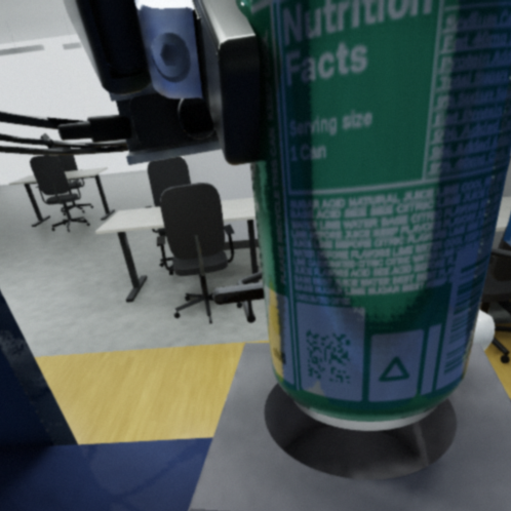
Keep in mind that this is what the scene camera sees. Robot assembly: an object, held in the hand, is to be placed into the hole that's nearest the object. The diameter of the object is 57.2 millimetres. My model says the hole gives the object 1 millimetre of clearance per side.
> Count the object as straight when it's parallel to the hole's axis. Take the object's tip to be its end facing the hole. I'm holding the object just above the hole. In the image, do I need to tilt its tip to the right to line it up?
No

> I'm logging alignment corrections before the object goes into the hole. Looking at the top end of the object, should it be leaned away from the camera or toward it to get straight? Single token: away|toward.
toward

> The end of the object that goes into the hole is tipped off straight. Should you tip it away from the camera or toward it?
away

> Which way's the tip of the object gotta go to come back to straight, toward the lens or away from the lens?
Away

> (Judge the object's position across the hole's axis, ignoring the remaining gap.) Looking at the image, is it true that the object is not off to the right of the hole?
No

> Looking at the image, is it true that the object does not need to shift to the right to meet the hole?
Yes

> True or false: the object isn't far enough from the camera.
False

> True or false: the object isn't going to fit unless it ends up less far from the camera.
True

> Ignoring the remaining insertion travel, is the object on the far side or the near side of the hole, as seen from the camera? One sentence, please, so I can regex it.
It is on the far side.
